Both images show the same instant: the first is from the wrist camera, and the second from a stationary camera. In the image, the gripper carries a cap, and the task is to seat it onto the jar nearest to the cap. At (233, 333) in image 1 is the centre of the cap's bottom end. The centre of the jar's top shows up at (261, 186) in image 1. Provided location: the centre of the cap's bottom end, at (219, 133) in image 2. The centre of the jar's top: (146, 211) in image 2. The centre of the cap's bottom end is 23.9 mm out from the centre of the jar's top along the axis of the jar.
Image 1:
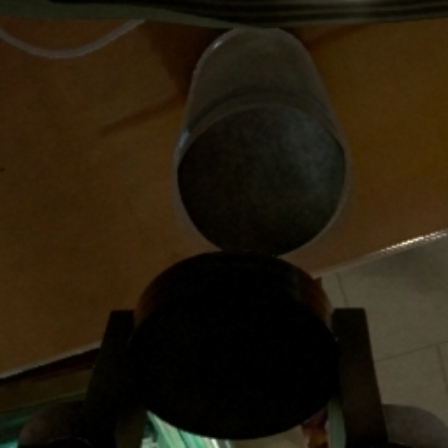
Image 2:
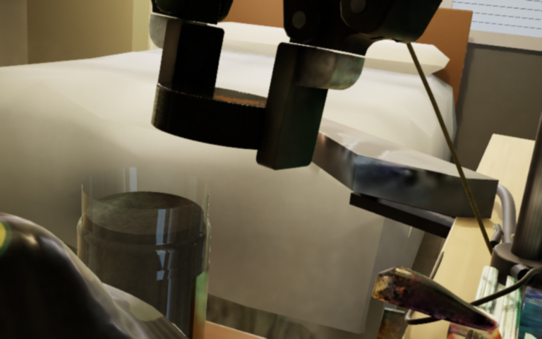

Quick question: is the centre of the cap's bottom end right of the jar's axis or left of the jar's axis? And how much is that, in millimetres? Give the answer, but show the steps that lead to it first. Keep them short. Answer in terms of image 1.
Leading end at (233, 333), jar at (261, 186)
Gap along the axis ≈ 23.9 mm
Pushed straight on, it lands at (233, 279)
Its miss has a component of 29.7 px left
Scale that way ≈ 4.19 px/mm
Offset = 29.7 / 4.19 = 7.1 mm
Answer: Left, 7.1 mm

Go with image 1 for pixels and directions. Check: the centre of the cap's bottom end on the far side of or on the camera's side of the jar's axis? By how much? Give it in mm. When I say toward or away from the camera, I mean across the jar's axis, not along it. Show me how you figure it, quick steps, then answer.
Image 1: leading end at (233, 333), jar at (261, 186)
Image 2: leading end at (219, 133), jar at (146, 211)
Let g be the gap along the axis, d the offset away from image 1's camera, and s the offset to the right in image 1
s ≈ -7.1 mm
In image 1 it looks 30.4 mm out along the axis: 0.37 g + 0.93 d + 0.06 s = 30.4
In image 2 it looks 25.9 mm out along the axis: 0.93 g + 0.24 d + 0.28 s = 25.9
Solving: g = 23.9 mm, d = 23.6 mm
Answer: Far side, 23.6 mm

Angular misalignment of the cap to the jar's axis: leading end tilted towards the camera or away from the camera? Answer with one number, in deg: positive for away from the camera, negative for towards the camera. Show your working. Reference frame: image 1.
Leading end at (233, 333)
10 mm back along its center line: (232, 365)
If it were straight, that would be at (232, 360)
The difference has a component of 4.8 px away from the camera
At about 3.8 px/mm, that's 4.8 / 3.8 = 1.3 mm
Its back end leans asin(1.3 / 10) = 7° that way, so its leading end points towards the camera
Answer: -7

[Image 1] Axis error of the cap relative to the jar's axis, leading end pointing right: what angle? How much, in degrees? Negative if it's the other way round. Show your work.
Leading end at (233, 333)
10 mm back along its center line: (232, 365)
If it were straight, that would be at (232, 360)
The difference has a component of 0.4 px left
At about 4.8 px/mm, that's 0.4 / 4.8 = 0.1 mm
Its back end leans asin(0.1 / 10) = 1° that way, so its leading end points right
Answer: 1
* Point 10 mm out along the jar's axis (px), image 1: (262, 204)
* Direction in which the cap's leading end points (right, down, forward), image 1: [0.05, -0.70, 0.71]
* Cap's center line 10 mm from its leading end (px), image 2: (224, 103)
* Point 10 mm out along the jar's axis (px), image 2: (147, 181)
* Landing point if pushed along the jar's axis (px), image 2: (214, 201)
